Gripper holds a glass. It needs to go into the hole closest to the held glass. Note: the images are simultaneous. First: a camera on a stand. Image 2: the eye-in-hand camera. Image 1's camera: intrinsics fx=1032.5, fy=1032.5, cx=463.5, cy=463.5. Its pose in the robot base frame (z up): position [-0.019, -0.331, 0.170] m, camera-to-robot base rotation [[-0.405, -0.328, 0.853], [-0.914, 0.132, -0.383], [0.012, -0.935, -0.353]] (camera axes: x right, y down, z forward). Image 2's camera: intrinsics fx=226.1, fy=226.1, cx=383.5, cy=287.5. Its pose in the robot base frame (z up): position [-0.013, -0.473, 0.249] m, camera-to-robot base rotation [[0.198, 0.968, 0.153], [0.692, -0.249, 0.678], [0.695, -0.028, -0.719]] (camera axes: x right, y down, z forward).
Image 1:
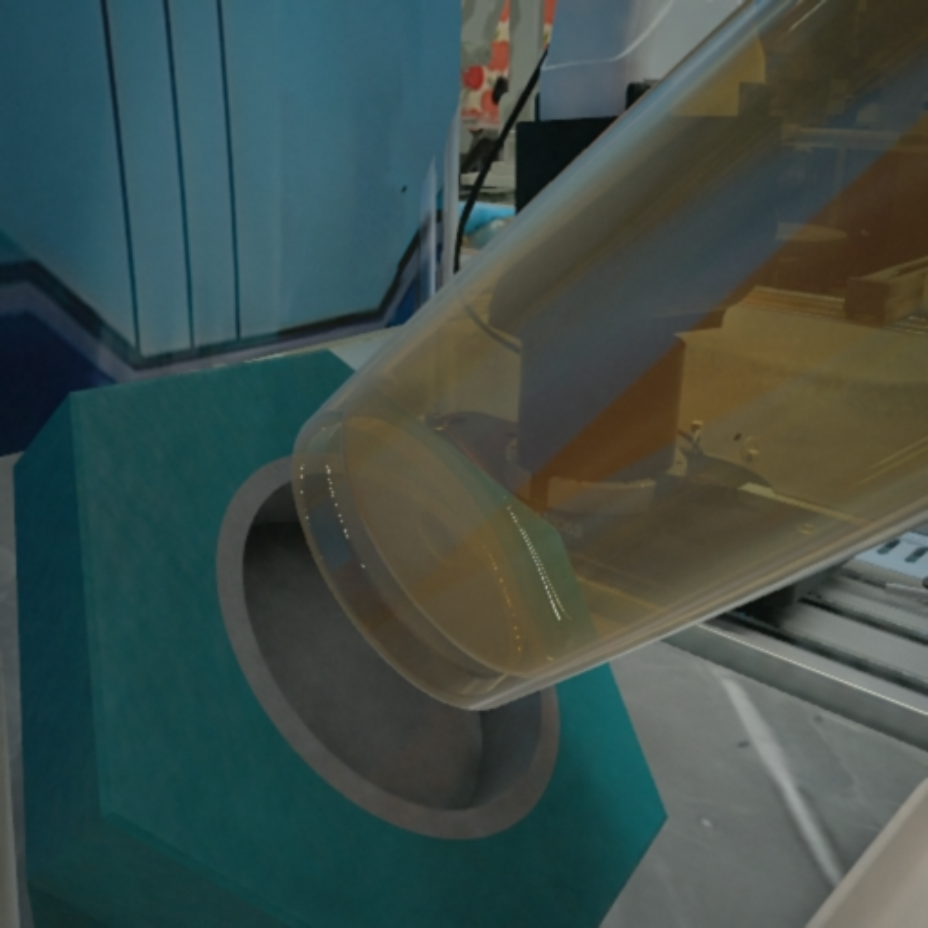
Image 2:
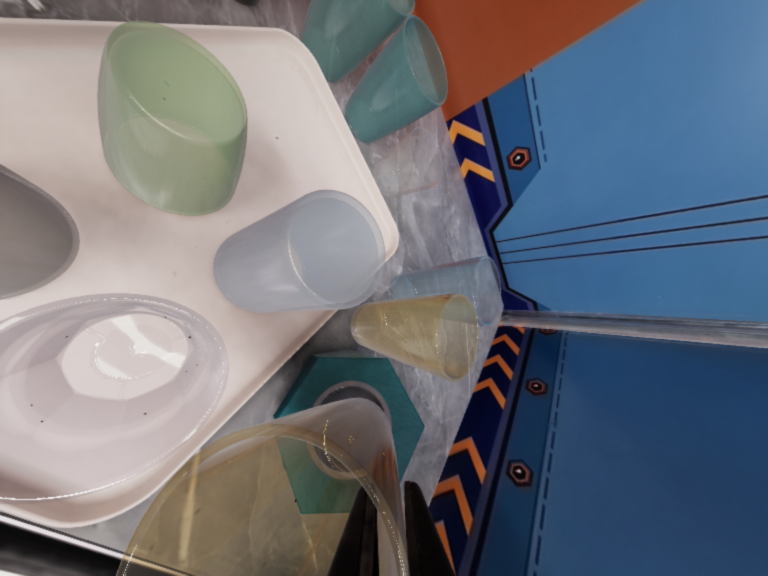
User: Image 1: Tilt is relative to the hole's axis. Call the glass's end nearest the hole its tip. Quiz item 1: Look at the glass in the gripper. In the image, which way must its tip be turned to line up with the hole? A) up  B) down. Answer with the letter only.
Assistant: B
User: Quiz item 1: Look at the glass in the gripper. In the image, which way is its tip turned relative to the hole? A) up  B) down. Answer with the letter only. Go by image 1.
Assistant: A
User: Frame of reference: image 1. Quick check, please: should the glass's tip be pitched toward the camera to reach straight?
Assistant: No
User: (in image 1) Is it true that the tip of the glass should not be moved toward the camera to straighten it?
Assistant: Yes
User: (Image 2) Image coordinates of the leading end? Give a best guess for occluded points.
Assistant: (357, 435)
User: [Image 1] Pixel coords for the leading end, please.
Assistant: (411, 555)
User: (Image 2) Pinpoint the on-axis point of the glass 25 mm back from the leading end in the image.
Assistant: (350, 446)
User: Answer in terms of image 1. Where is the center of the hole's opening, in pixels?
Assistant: (404, 627)
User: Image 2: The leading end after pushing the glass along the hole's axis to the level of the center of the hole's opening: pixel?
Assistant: (357, 433)
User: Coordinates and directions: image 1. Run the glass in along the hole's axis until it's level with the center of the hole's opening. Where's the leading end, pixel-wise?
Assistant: (378, 583)
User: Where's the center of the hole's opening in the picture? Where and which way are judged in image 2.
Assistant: (349, 426)
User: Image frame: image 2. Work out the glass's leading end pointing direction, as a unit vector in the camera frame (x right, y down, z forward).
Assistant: [0.09, 0.30, 0.95]
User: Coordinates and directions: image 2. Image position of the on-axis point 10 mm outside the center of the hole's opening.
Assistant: (348, 428)
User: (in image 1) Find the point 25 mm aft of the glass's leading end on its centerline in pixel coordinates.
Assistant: (524, 481)
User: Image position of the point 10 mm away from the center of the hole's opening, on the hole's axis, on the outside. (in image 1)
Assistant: (440, 598)
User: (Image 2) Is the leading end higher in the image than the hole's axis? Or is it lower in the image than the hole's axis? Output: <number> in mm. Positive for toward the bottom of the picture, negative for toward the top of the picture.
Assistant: 5
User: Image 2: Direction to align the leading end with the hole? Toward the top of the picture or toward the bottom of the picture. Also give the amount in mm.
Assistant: 5 mm up
